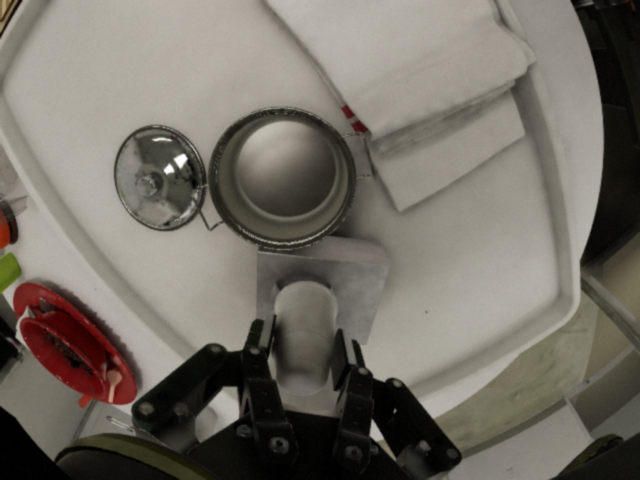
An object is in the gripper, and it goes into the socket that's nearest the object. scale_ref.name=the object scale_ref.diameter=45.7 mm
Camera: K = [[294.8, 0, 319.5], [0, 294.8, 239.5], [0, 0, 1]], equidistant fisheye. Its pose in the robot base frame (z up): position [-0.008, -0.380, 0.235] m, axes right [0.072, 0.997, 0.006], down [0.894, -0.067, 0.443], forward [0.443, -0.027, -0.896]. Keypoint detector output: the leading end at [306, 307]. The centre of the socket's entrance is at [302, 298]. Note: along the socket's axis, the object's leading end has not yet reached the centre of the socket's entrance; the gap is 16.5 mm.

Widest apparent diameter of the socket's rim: 64 px
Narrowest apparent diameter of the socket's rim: 50 px
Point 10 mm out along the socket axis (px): [301, 306]
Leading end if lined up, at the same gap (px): [301, 312]
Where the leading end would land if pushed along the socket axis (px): [306, 294]
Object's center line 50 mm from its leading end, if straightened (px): [303, 360]

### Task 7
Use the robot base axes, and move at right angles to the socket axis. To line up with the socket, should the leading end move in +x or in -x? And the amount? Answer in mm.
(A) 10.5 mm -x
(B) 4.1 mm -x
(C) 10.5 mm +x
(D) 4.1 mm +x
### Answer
D

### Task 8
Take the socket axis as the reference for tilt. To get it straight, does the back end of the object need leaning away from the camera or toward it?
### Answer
Away from the camera

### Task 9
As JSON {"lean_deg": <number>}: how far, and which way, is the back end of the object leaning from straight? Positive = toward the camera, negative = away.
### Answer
{"lean_deg": 4}

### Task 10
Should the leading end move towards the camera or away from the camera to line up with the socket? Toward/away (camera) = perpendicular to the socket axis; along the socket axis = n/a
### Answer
Away

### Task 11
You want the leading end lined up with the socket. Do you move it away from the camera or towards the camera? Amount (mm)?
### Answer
Away, 4.6 mm

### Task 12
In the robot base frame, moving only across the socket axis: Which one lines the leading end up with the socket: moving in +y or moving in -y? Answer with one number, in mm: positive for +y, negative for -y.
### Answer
-3.8

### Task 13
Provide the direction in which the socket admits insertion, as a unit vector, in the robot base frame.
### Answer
[0.00, 0.00, -1.00]

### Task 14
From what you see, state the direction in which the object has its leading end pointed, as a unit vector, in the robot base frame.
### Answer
[0.06, -0.01, -1.00]

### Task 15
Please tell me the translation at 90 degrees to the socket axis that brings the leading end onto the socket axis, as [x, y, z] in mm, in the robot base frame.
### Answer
[4.1, -3.8, 0.0]
